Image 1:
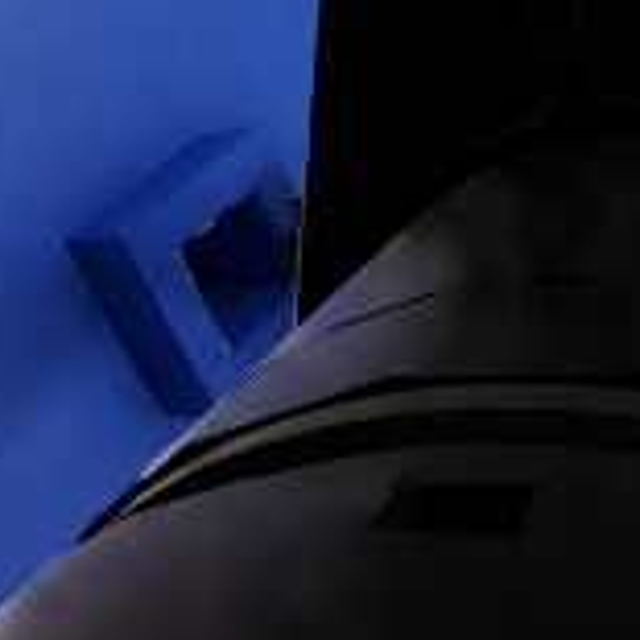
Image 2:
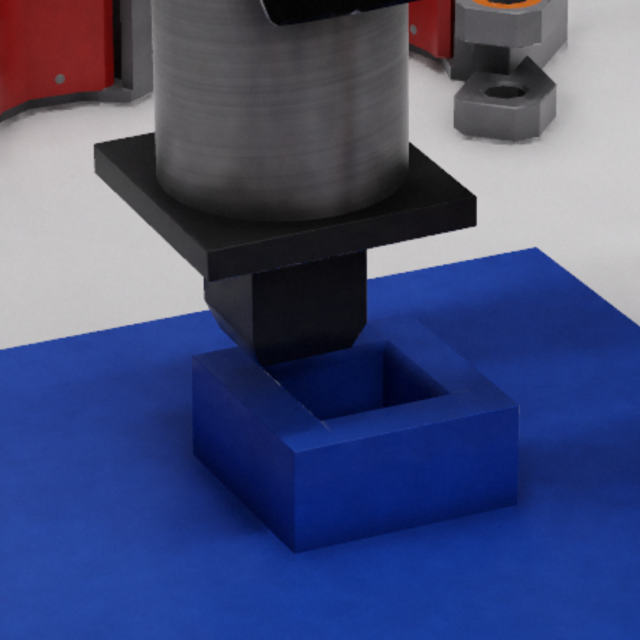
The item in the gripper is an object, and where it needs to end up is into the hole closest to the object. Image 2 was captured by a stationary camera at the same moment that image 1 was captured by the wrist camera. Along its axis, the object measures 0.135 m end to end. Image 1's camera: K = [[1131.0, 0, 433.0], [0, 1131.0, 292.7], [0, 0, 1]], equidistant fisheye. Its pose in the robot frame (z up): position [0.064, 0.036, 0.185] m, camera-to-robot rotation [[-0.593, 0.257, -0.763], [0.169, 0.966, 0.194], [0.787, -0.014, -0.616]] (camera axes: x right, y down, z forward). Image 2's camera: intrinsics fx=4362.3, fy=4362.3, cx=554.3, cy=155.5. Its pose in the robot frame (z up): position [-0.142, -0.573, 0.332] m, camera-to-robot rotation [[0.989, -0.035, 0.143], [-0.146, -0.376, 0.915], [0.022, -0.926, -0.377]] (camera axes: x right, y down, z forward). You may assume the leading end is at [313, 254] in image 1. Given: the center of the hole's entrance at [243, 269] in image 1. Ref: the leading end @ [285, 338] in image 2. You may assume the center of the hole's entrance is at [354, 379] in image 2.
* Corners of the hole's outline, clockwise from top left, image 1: [177, 252], [254, 185], [303, 284], [233, 355]
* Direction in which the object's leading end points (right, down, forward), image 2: [-0.01, 0.92, 0.40]
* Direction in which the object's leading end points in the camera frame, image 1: [-0.79, 0.04, 0.61]
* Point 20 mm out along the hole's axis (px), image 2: [354, 266]
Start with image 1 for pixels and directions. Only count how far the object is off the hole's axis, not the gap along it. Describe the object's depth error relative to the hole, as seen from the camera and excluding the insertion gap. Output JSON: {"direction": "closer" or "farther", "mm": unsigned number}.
{"direction": "farther", "mm": 10.9}
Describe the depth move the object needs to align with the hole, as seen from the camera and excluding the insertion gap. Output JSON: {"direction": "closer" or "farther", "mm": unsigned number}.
{"direction": "closer", "mm": 10.9}
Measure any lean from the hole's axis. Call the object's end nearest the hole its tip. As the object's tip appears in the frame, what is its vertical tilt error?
Tip tilted down
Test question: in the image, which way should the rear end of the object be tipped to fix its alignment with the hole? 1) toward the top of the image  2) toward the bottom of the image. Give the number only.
2
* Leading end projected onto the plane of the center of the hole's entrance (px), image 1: [285, 256]
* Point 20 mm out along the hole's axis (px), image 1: [322, 266]
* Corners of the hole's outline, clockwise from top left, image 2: [261, 365], [385, 340], [447, 393], [321, 419]
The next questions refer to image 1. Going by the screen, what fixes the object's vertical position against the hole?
Bring it lower
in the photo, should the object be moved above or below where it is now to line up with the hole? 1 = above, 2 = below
2
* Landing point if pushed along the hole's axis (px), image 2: [285, 381]
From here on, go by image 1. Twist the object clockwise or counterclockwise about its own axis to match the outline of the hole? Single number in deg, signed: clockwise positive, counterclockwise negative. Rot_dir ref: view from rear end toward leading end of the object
-0.9
